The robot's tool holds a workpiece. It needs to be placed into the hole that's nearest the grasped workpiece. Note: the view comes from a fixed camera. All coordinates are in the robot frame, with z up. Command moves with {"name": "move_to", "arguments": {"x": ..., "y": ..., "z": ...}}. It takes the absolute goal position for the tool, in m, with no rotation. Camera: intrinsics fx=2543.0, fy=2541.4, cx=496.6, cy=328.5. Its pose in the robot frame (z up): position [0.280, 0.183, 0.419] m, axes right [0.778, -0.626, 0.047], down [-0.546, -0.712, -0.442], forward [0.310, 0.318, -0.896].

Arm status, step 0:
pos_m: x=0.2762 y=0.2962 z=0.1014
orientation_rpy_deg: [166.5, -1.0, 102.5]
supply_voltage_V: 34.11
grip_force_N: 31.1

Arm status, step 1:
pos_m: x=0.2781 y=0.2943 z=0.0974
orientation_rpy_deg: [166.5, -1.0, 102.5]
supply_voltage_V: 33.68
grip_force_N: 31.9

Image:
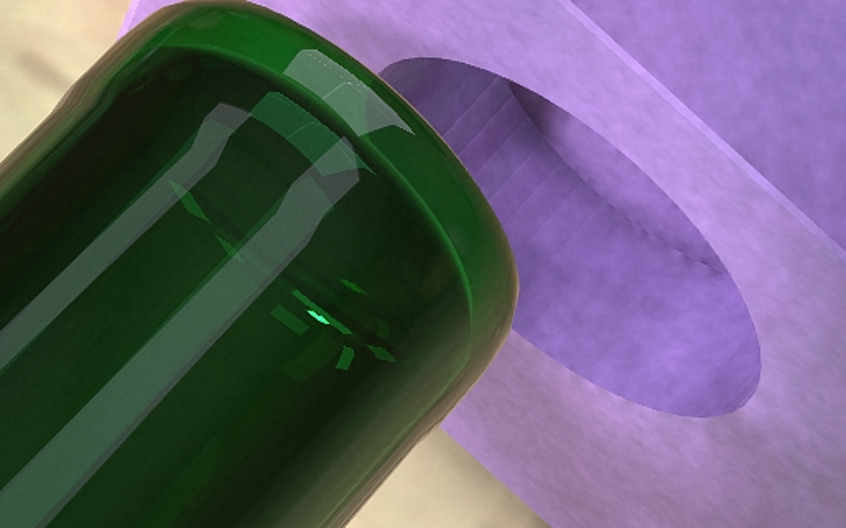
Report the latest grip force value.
31.9 N
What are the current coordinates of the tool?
x=0.2781 y=0.2943 z=0.0974
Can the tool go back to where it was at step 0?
{"name": "move_to", "arguments": {"x": 0.2762, "y": 0.2962, "z": 0.1014}}
